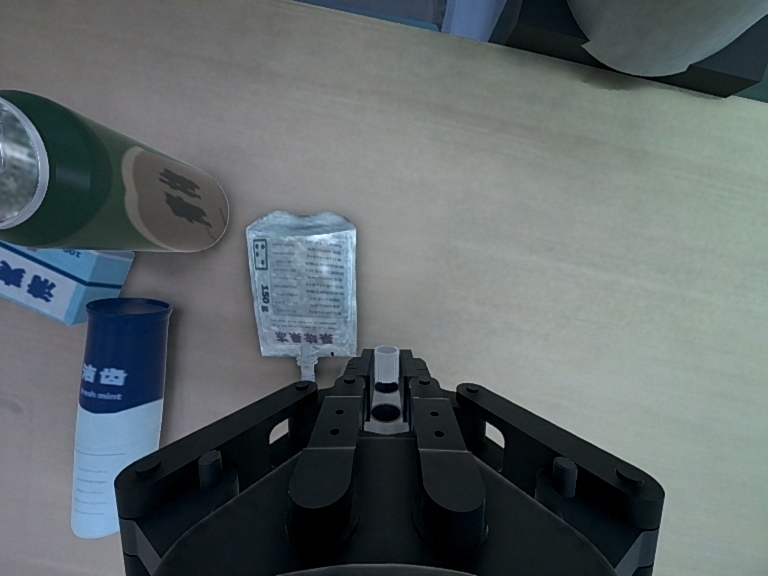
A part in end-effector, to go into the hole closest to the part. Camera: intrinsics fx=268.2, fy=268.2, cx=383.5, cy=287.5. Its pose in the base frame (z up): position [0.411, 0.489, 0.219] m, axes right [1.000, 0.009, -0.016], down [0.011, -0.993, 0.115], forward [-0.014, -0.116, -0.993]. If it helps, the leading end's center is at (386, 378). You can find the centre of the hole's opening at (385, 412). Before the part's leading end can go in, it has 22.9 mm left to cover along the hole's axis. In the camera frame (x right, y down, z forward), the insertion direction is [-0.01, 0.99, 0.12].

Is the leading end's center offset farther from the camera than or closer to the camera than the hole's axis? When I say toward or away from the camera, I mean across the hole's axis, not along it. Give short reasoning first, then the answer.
Leading end at (386, 378), hole at (385, 412)
Gap along the axis ≈ 22.9 mm
Pushed straight in, it lands at (385, 416)
Its miss has a component of 3.6 px closer to the camera
Scale that way ≈ 0.99 px/mm
Offset = 3.6 / 0.99 = 3.6 mm
Answer: Closer

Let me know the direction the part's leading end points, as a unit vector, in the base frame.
[0.00, -1.00, -0.01]

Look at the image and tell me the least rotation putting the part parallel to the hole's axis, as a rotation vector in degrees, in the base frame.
[0, 0, 0]
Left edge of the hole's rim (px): (370, 412)
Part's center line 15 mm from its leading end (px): (386, 353)
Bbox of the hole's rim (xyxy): [370, 404, 400, 421]
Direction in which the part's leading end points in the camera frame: [-0.01, 0.99, 0.12]
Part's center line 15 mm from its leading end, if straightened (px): (386, 353)
